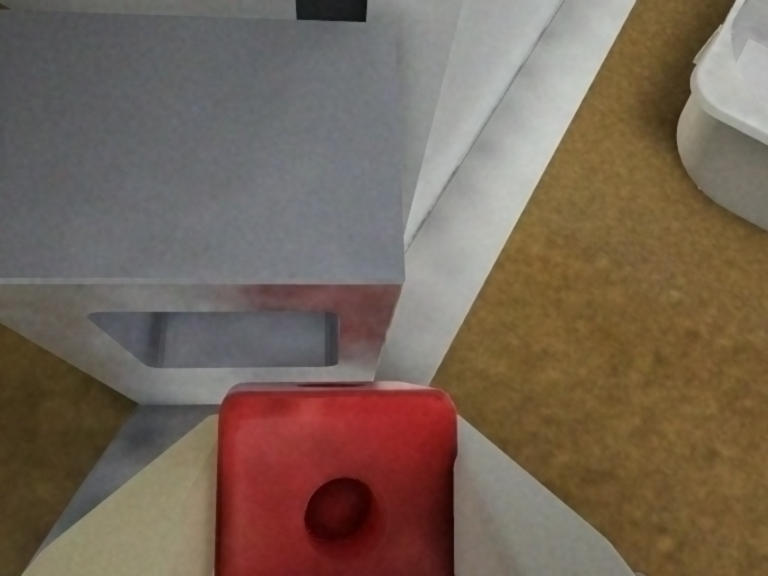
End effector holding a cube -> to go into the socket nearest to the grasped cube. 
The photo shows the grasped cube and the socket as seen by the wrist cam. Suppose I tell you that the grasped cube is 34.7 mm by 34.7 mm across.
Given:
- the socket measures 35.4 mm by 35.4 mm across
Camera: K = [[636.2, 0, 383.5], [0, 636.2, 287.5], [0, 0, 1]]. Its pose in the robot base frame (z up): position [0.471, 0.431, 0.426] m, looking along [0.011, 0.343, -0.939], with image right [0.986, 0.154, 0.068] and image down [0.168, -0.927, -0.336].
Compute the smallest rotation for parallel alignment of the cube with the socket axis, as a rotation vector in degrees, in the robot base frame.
[-14, -2, 1]

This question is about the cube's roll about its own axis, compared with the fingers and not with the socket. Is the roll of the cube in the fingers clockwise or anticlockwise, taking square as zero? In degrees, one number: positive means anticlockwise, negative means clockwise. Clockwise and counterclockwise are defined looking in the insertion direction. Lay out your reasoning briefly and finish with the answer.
Across its leading end, its midline runs from (225, 386) to (427, 384)
Square in the fingers, that would run from (227, 385) to (430, 384)
So it's rolled about 7° clockwise
Answer: -7

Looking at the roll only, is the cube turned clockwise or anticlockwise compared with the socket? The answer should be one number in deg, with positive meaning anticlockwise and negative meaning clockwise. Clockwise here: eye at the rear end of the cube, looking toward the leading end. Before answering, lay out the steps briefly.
Across its leading end, its midline runs from (225, 386) to (427, 384)
Matched to the socket, that would run from (227, 385) to (430, 384)
So it's rolled about 7° clockwise
Answer: -7

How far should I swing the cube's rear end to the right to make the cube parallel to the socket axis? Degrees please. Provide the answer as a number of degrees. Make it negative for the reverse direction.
-1

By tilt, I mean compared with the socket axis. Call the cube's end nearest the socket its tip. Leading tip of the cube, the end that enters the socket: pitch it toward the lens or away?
Away

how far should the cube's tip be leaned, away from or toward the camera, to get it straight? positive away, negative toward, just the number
+14°

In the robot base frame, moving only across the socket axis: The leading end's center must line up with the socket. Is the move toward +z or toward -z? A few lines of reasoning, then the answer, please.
Move to the right ≈ -16.4 mm, along [0.98, 0.18, -0.09]
Move further from the camera ≈ -1.5 mm, along [-0.09, -0.02, -1.00]
z: -16.4 × -0.09 + -1.5 × -1.0 = 3.0 mm
Answer: +z

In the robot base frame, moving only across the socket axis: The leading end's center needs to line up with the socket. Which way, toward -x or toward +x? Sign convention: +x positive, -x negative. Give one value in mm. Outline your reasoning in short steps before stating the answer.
Move to the right ≈ -16.4 mm, along [0.98, 0.18, -0.09]
Move further from the camera ≈ -1.5 mm, along [-0.09, -0.02, -1.00]
x: -16.4 × 0.98 + -1.5 × -0.09 = -15.9 mm
Answer: -15.9

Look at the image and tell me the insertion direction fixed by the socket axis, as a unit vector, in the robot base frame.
[-0.18, 0.98, 0.00]

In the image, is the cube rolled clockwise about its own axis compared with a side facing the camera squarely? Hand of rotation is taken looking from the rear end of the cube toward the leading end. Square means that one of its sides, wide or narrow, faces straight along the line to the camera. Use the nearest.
Yes
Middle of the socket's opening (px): (231, 344)
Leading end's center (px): (330, 385)
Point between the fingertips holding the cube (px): (335, 454)
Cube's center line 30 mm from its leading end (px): (328, 571)
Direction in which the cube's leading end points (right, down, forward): [0.00, -0.99, 0.10]
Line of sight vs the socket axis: 75°
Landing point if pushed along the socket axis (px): (330, 347)
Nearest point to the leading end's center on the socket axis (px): (229, 383)
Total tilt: 14°
